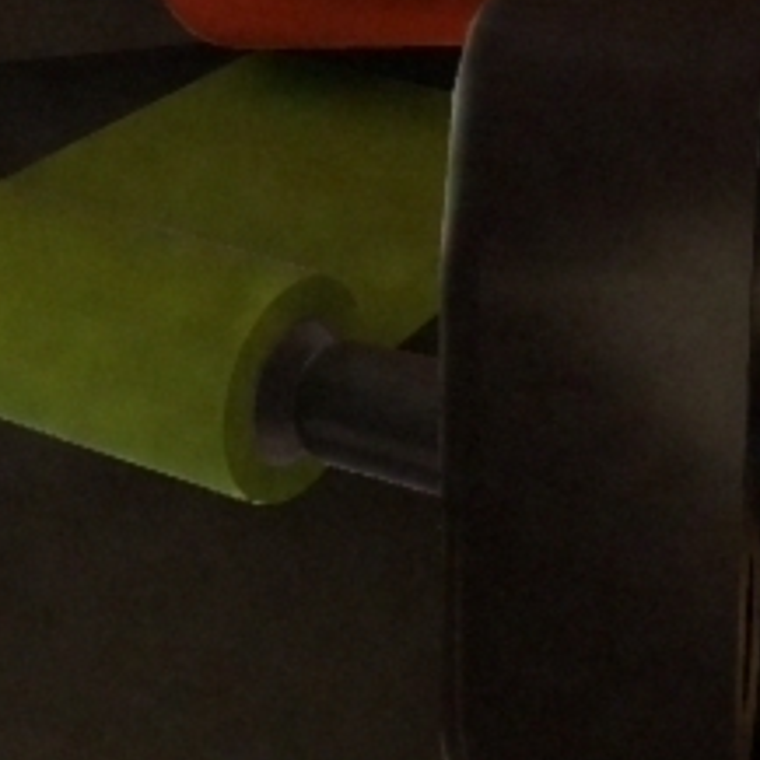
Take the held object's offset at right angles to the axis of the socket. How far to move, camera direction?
2 mm toward the camera.

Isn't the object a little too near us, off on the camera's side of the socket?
No

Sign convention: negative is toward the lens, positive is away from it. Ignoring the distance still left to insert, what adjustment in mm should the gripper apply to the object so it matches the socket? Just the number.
-2

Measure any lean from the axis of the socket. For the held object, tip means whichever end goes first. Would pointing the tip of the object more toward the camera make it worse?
No

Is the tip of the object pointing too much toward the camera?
No
